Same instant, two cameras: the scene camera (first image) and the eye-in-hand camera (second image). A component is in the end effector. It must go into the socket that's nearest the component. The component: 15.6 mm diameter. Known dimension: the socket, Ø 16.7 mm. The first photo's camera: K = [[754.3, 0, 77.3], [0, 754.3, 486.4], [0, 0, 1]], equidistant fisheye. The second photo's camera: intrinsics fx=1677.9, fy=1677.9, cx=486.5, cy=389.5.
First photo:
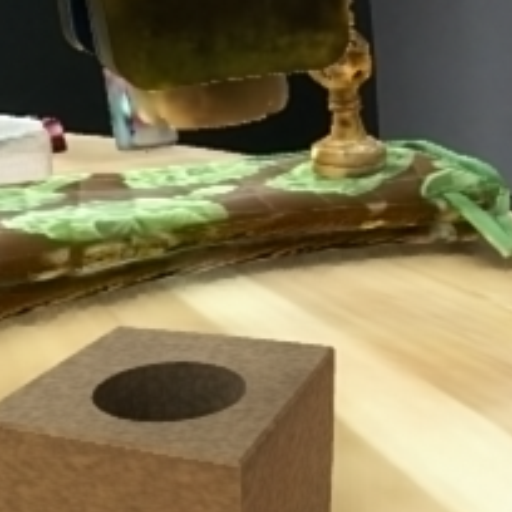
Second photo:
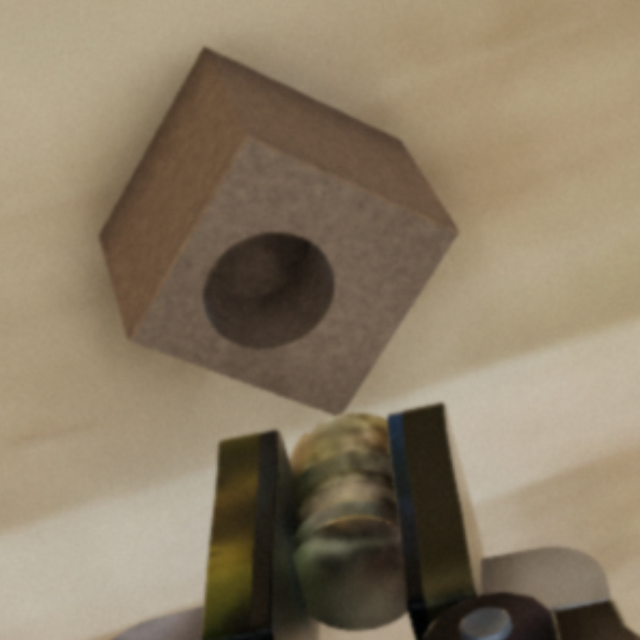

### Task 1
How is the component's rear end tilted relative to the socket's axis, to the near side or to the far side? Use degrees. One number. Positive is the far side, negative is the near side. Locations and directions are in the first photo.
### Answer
-13

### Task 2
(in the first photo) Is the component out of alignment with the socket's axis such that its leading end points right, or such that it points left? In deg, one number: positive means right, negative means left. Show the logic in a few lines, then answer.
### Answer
Leading end at (213, 114)
10 mm back along its center line: (199, 20)
If it were straight, that would be at (203, 20)
The difference has a component of 5.3 px left
At about 10.11 px/mm, that's 5.3 / 10.11 = 0.5 mm
Its rear end leans asin(0.5 / 10) = 3° that way, so its leading end points right
So: +3

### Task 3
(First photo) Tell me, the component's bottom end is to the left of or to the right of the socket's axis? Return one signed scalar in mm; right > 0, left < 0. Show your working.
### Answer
Leading end at (213, 114), socket at (168, 389)
Gap along the axis ≈ 28.5 mm
Pushed straight in, it lands at (232, 370)
Its miss has a component of 64.3 px right
Scale that way ≈ 9.03 px/mm
Offset = 64.3 / 9.03 = 7.1 mm
So: +7.1

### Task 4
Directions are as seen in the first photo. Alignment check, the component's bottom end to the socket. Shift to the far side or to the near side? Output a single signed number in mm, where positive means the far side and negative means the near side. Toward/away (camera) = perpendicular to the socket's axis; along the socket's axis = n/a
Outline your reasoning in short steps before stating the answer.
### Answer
The first photo: leading end at (213, 114), socket at (168, 389)
The second photo: leading end at (354, 464), socket at (269, 291)
Let g be the gap along the axis, d the offset away from the first photo's camera, and s the offset to the right in the first photo
s ≈ 7.1 mm
In the first photo it looks 27.9 mm out along the axis: 0.92 g + 0.38 d - 0.02 s = 27.9
In the second photo it looks 1.2 mm across the axis (right is positive): 0.92 d - 0.4 s = 1.2
Solving: g = 28.7 mm, d = 4.4 mm
So: -4.4

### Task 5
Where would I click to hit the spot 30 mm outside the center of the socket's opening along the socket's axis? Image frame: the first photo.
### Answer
(140, 106)

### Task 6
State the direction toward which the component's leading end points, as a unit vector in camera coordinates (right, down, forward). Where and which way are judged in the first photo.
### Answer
[0.20, 0.73, 0.66]

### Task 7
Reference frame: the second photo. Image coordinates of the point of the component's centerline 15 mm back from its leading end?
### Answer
(358, 538)

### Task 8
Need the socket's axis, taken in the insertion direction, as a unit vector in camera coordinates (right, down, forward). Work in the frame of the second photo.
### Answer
[-0.31, -0.54, 0.78]

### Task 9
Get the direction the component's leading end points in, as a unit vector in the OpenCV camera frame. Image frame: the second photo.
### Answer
[-0.10, -0.49, 0.87]

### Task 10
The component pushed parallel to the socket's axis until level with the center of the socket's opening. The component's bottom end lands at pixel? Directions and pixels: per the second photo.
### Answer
(299, 338)
